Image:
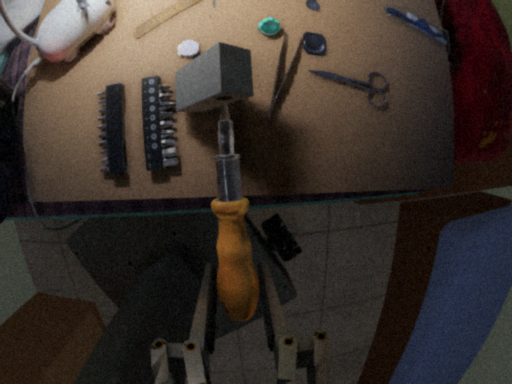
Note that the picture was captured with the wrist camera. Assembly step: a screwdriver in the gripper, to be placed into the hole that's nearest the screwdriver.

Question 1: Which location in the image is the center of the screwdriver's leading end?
[224, 101]
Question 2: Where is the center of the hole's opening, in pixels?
[223, 98]
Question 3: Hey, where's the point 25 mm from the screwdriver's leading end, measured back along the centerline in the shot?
[225, 136]
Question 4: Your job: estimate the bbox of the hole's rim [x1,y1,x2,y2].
[215, 96, 232, 100]
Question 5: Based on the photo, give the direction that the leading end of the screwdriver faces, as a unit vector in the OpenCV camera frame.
[-0.05, -0.98, -0.20]
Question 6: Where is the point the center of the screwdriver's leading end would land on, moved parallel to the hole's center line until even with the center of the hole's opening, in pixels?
[224, 98]
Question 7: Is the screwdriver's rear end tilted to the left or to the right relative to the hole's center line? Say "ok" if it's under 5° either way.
ok
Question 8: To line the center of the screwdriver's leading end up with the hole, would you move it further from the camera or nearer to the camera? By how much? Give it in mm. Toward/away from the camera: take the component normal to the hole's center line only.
Can't tell exactly from this view: somewhere between 8.0 mm nearer and 6.0 mm further. I'd look again from closer, or from another side.
